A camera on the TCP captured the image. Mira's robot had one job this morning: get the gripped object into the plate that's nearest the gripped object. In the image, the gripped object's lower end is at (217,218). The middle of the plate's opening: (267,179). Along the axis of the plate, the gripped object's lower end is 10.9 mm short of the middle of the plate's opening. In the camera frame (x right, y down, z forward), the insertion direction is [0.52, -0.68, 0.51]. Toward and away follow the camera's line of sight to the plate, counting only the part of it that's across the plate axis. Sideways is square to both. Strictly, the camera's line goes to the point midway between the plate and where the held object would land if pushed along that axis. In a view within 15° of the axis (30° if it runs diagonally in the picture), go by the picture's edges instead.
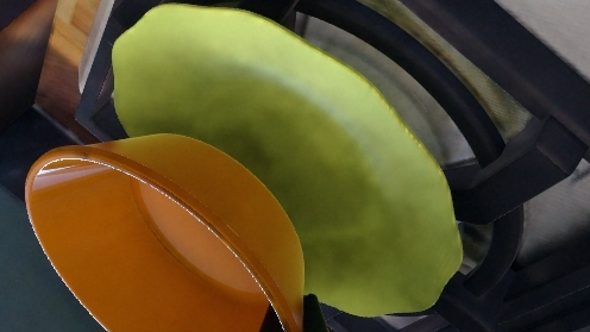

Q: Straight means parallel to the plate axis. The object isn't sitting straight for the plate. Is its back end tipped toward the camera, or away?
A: Toward
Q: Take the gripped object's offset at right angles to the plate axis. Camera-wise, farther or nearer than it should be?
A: Farther
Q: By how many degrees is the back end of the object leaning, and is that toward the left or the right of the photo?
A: 2°, toward the left.
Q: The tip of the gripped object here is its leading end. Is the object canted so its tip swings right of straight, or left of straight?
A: Right
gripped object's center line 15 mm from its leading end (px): (182,257)
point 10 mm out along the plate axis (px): (245,207)
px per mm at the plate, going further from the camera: 2.2
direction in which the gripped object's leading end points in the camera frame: [0.54, -0.63, 0.56]
